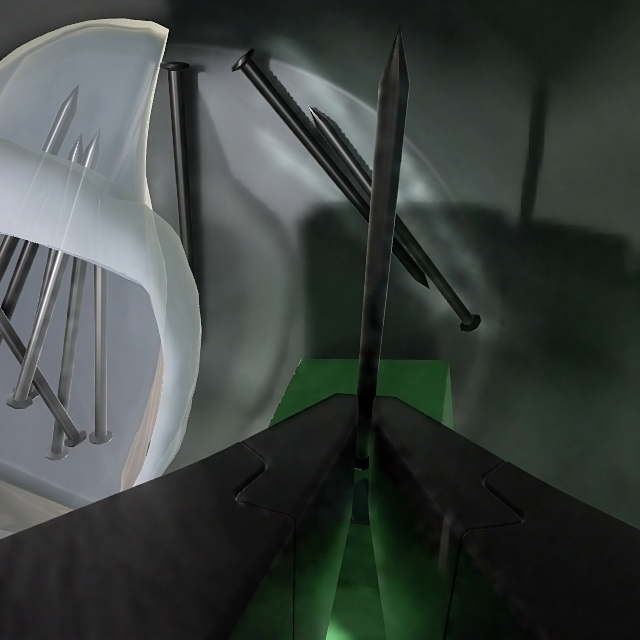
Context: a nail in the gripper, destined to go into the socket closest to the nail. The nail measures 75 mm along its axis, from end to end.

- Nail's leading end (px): [360, 457]
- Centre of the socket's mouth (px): [370, 500]
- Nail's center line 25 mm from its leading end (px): [368, 369]
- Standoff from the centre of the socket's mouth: 12 mm
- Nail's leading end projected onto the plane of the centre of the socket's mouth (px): [368, 500]
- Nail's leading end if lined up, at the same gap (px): [361, 457]
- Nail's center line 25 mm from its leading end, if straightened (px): [340, 349]

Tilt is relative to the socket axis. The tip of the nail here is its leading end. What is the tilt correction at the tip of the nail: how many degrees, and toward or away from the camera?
13° toward the camera

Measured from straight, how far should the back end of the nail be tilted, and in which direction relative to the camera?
13°, away from the camera

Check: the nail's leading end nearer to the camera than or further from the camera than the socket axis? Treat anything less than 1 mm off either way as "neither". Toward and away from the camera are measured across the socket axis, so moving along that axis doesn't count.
neither

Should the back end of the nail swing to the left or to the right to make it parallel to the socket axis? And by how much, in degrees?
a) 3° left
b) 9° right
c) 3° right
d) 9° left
d

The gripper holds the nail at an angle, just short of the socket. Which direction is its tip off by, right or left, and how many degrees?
Left, 9 degrees
